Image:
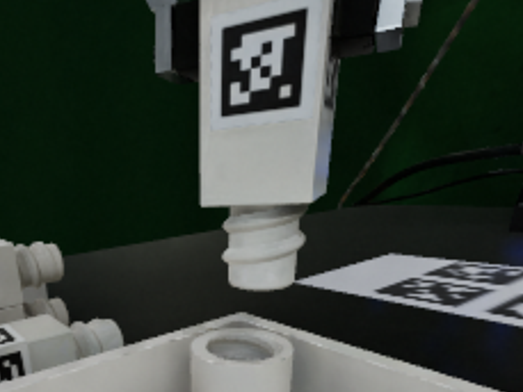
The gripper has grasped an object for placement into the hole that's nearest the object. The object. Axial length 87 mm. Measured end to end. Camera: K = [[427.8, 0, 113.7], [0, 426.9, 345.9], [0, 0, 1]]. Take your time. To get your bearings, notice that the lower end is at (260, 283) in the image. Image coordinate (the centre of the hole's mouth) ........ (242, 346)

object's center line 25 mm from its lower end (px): (264, 202)
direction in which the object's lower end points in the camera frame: [0.08, 0.92, 0.38]
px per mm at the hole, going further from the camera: 1.2
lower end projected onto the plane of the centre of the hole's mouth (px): (258, 337)
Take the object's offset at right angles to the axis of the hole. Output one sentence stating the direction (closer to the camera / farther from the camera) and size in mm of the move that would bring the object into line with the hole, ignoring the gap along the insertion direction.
Move it 8.2 mm closer to the camera.
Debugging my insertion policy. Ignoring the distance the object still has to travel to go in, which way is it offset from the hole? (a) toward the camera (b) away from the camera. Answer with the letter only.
b
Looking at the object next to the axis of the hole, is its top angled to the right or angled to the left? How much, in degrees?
0°
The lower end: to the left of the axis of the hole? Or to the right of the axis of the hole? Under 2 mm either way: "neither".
right
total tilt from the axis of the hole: 0°
